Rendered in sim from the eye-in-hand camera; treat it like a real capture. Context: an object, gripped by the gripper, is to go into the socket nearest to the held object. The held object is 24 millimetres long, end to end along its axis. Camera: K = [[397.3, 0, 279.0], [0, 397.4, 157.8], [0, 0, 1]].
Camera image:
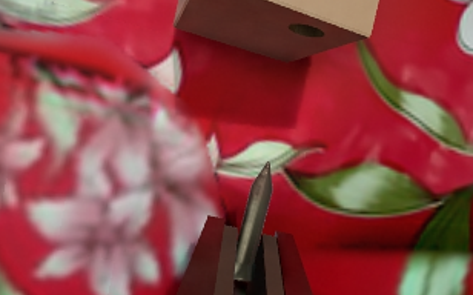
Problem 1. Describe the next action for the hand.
Shift the object 2 mm to the right. Then slide it straight in.
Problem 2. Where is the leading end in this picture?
[268, 161]
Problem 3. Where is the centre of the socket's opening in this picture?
[306, 30]
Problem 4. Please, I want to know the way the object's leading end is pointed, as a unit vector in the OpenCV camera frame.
[0.25, -0.97, -0.05]
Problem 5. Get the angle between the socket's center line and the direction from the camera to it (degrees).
74
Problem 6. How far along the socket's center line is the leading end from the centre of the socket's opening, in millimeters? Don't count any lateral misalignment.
28 mm
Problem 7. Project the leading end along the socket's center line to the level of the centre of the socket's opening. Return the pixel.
[298, 29]
